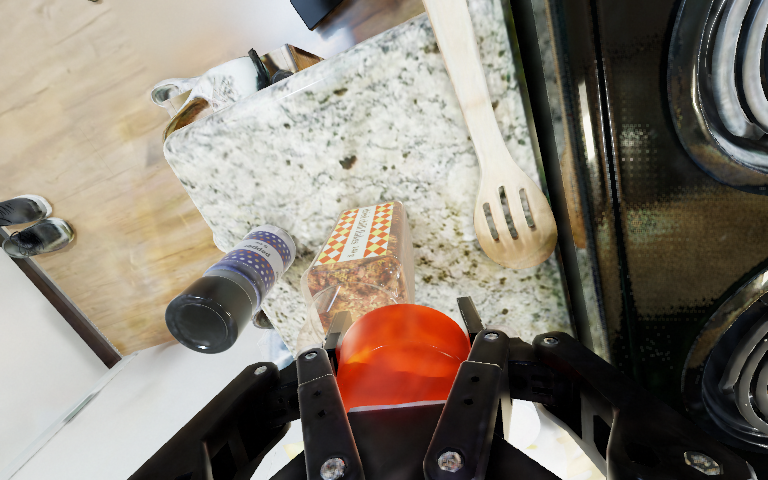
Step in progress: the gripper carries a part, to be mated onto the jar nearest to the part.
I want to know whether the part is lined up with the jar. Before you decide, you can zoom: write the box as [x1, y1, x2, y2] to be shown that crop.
[170, 50, 600, 480]
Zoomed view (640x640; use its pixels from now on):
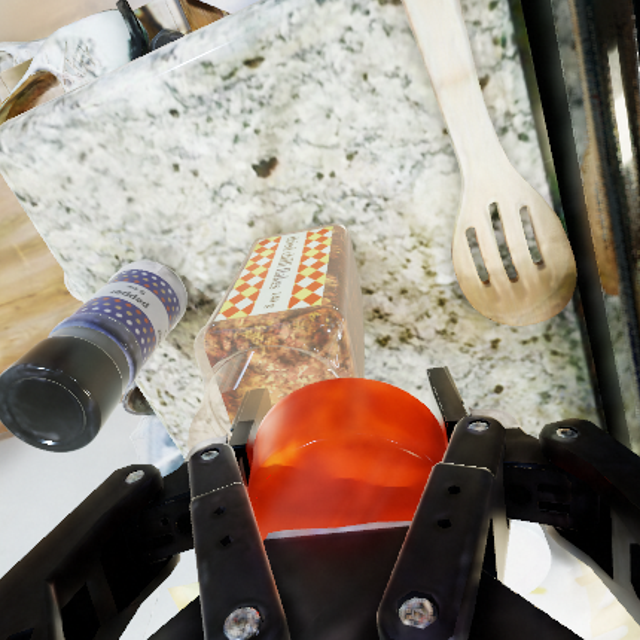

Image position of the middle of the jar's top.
(267,453)

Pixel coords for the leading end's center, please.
(349,454)

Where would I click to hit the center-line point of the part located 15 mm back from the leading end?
(350,496)

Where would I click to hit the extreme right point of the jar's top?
(349,462)

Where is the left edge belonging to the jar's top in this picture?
(186,444)

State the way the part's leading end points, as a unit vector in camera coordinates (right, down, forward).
[0.04, -0.42, 0.91]

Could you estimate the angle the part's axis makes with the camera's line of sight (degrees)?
44

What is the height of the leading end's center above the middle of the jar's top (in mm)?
3.3

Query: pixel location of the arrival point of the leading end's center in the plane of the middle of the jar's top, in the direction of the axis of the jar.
(349,446)

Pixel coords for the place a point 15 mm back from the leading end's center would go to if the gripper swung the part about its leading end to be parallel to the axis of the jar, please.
(349,495)

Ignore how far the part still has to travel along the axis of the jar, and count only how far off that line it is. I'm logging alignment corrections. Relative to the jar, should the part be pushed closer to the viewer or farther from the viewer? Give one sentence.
It should be pushed farther from the viewer.

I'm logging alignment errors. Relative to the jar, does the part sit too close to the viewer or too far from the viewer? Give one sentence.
It sits too close to the viewer.

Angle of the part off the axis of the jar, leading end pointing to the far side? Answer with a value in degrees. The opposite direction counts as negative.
0
